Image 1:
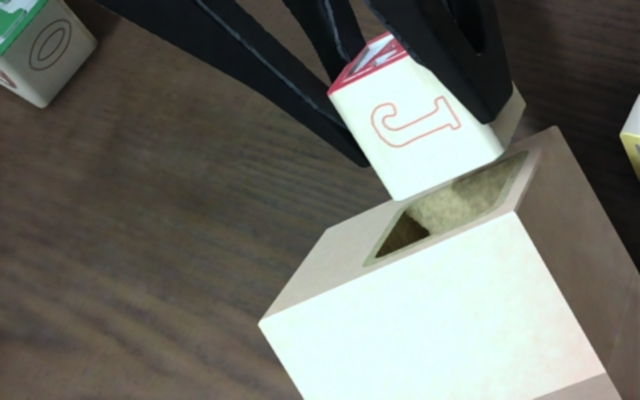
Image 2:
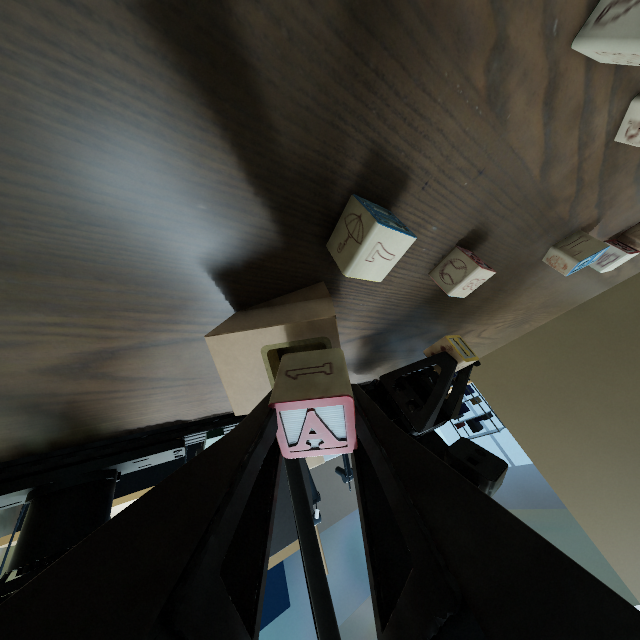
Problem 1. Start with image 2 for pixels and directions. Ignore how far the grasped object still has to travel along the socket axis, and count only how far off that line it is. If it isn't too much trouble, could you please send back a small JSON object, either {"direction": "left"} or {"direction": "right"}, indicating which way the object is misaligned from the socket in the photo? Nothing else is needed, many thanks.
{"direction": "right"}
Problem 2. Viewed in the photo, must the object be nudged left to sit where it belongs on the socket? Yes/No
Yes
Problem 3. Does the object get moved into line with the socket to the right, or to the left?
left
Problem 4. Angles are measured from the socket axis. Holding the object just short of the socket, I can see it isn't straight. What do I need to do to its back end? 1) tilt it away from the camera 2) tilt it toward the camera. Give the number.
2
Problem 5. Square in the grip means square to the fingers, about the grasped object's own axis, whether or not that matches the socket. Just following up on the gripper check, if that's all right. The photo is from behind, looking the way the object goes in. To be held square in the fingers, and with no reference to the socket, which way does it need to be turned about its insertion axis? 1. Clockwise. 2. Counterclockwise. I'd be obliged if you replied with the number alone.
1
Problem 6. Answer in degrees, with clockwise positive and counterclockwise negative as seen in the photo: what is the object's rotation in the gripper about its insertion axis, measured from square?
-7°
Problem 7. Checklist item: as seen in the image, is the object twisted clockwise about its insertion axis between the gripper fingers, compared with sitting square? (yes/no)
No
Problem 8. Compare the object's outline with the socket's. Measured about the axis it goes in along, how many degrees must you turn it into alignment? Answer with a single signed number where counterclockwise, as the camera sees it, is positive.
+2 degrees
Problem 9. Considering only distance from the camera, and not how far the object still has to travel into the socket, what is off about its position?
It is too close to the camera
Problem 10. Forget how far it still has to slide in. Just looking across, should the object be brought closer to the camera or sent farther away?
farther away
